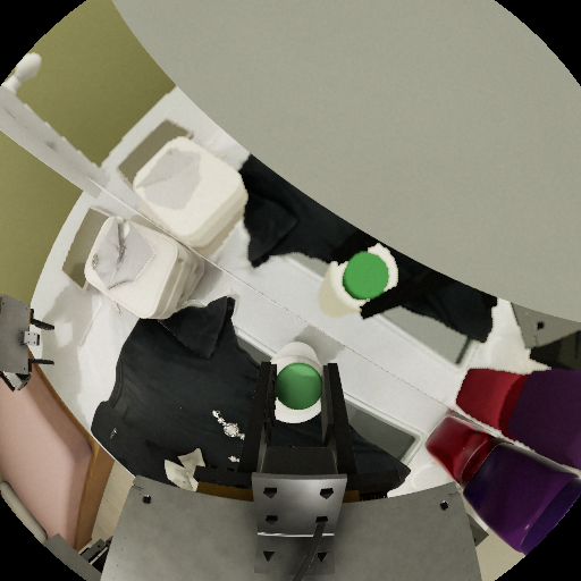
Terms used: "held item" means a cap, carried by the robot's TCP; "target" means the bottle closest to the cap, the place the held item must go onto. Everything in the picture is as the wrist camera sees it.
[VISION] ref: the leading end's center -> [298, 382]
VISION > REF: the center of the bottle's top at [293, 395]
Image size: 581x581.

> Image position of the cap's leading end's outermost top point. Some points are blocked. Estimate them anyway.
[298, 361]
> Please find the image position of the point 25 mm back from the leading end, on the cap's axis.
[298, 387]
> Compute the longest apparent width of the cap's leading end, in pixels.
43 px
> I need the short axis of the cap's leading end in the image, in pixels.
41 px
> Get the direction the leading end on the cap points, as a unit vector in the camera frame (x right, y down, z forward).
[0.03, 0.25, 0.97]
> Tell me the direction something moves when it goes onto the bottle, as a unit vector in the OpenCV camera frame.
[0.03, 0.14, 0.99]
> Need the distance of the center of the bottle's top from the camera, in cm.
21.0 cm
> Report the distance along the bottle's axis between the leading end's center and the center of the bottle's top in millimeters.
Hard to tell from this far: about 8 to 30 mm. A closer look would settle it.
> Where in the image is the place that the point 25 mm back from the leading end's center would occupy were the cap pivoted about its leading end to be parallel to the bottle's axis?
[298, 390]
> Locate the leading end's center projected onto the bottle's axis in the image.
[292, 402]
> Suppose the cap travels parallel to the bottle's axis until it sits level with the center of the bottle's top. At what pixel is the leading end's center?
[298, 377]
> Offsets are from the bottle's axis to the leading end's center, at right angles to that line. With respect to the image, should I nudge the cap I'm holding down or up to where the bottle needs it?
down
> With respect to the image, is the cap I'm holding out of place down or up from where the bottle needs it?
up
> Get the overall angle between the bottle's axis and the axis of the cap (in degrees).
6.0°
